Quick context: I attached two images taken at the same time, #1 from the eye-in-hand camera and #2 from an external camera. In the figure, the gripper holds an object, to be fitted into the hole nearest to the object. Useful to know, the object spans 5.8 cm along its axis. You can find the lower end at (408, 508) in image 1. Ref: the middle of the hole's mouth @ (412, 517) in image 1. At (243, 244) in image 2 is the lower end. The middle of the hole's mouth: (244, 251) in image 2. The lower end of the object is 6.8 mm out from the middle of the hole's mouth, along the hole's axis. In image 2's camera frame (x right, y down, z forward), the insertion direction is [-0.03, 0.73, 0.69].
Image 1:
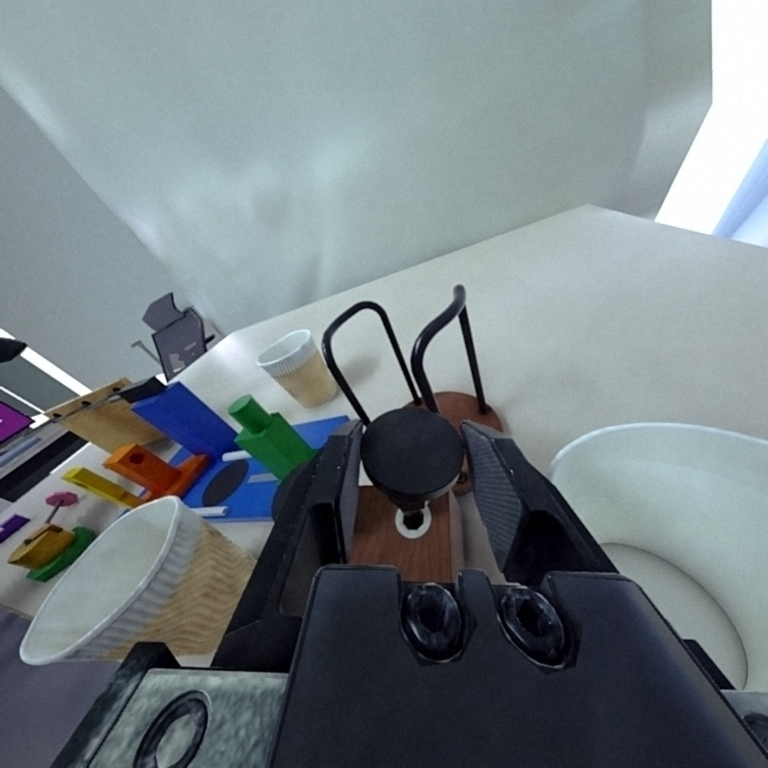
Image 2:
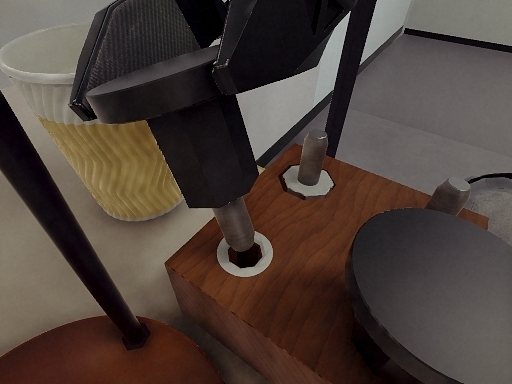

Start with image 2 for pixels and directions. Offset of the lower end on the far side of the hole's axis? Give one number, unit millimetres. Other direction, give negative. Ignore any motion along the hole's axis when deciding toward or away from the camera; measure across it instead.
-2

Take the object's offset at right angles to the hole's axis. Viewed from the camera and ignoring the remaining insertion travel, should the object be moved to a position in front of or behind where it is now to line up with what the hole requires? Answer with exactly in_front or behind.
behind

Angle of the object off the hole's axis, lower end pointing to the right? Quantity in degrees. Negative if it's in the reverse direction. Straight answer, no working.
16

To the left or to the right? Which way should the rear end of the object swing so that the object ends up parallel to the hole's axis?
right

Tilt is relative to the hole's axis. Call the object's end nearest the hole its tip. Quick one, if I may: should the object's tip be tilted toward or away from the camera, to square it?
Away

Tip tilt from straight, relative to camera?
11° toward the camera.
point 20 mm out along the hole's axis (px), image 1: (400, 500)
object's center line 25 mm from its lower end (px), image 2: (219, 182)
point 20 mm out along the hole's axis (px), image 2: (244, 213)
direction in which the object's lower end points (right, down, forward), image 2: [0.26, 0.81, 0.52]
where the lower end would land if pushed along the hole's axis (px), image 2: (243, 255)
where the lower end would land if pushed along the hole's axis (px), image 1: (411, 514)

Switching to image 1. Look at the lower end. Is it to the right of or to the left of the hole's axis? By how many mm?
0 mm
